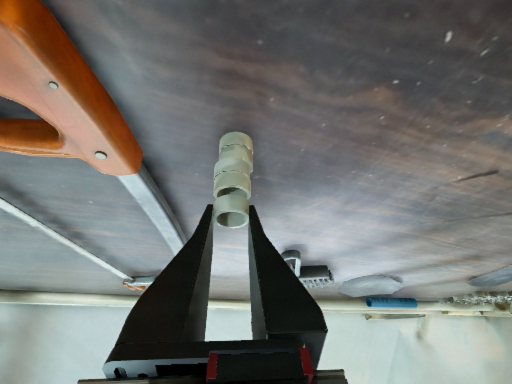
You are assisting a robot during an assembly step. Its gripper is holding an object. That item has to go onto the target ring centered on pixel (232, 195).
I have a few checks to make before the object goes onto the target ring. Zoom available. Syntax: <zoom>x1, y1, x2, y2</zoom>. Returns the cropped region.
<zoom>180, 160, 280, 260</zoom>
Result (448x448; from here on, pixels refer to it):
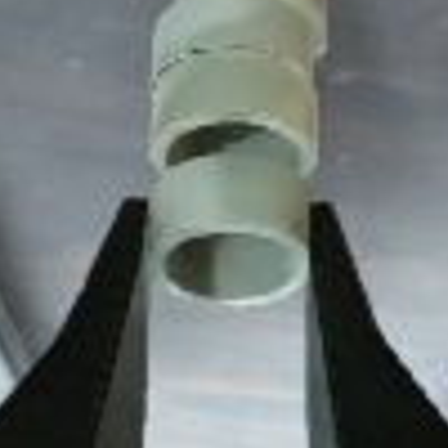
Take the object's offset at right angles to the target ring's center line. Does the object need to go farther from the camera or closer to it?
Closer to the camera, by 8 mm.
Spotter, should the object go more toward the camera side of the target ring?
Yes
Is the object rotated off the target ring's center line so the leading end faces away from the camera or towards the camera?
away
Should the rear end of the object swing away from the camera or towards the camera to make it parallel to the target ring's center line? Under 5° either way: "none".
none
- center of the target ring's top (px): [233, 159]
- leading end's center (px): [232, 198]
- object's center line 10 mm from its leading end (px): [230, 265]
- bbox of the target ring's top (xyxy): [150, 113, 316, 201]
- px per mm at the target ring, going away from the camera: 4.2
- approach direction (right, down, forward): [-0.03, -0.84, 0.54]
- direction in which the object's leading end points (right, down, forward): [-0.03, -0.81, 0.58]
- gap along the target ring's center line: 1 mm
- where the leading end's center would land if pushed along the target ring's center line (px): [232, 190]
